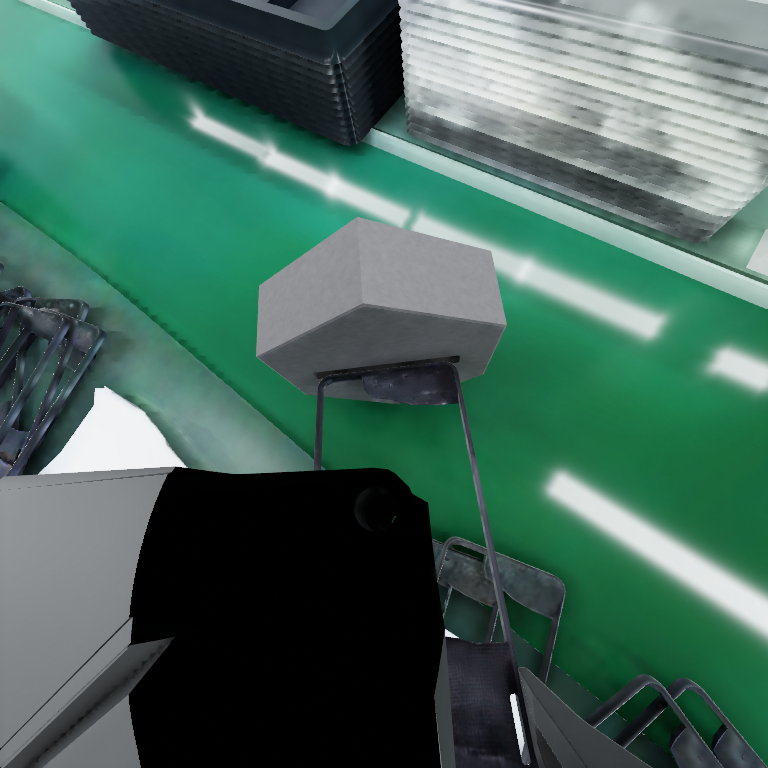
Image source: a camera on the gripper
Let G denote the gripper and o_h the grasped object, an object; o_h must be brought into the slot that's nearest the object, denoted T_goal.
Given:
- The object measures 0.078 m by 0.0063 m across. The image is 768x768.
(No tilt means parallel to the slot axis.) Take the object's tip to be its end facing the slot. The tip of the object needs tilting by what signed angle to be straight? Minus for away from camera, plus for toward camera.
+13.3°

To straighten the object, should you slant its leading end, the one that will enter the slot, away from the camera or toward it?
toward
